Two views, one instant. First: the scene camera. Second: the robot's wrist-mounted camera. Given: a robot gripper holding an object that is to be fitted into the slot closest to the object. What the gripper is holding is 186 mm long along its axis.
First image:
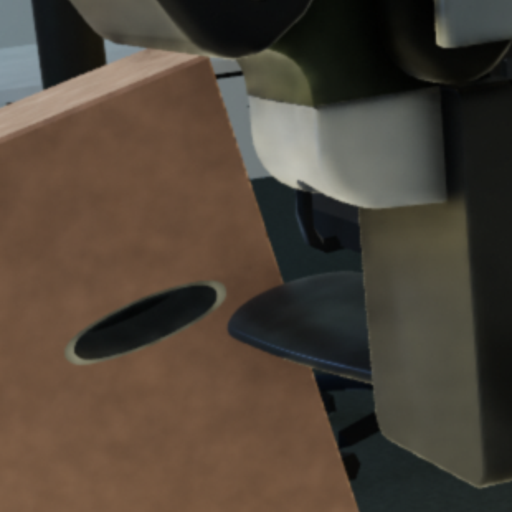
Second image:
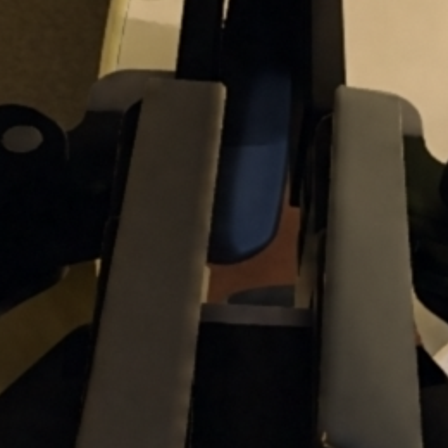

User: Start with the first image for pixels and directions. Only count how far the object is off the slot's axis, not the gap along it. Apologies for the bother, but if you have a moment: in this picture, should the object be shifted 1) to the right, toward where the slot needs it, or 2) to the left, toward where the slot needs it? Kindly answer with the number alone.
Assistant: 2
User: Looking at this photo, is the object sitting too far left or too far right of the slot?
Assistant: It's sitting too far right.
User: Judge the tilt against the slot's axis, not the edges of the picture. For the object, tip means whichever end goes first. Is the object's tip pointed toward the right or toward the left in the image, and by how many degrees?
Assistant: Toward the left, 1.6°
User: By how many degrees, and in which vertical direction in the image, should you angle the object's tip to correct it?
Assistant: 5.4° up
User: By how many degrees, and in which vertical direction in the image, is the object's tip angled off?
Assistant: 5.4° down
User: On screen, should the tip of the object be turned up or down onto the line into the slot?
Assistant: up
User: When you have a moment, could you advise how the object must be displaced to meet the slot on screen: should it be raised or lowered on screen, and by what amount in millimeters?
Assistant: Lowered, 7 mm
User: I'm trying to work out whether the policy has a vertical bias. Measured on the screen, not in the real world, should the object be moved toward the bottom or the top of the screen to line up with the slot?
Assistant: Bottom
